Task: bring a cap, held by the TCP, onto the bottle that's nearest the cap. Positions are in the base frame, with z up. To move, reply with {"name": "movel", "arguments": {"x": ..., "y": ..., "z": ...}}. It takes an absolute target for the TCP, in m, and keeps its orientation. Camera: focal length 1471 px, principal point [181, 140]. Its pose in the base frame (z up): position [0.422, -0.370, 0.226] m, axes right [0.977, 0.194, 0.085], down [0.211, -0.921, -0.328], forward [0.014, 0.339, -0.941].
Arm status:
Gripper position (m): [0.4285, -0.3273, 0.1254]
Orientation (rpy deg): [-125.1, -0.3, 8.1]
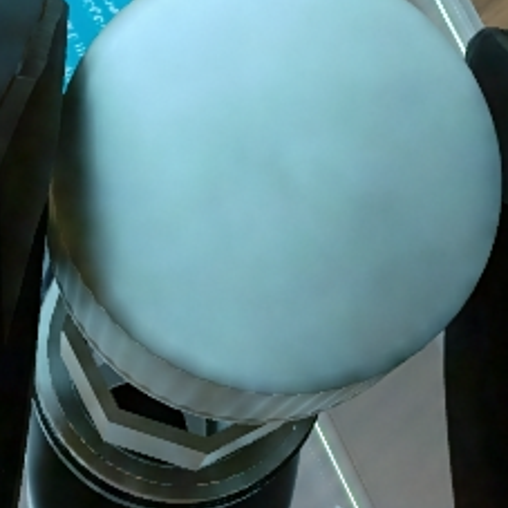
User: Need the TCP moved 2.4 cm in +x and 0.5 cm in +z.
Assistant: {"name": "movel", "arguments": {"x": 0.4525, "y": -0.3273, "z": 0.1304}}
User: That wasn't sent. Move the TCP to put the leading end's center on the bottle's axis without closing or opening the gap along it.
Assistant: {"name": "movel", "arguments": {"x": 0.4276, "y": -0.3287, "z": 0.1254}}
